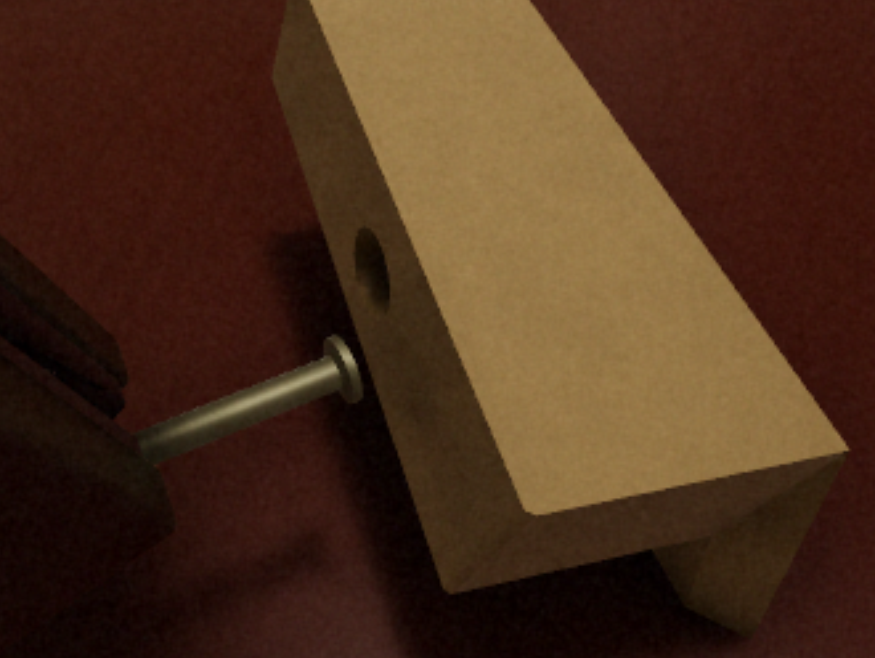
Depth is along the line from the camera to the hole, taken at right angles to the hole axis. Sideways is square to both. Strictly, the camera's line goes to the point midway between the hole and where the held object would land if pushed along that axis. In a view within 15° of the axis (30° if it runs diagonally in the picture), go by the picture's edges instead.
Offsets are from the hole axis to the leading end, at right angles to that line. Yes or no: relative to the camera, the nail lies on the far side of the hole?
No

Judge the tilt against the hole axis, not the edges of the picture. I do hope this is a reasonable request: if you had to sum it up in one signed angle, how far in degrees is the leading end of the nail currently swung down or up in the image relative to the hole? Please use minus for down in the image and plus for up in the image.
+11°

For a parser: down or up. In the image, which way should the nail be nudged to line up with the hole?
up
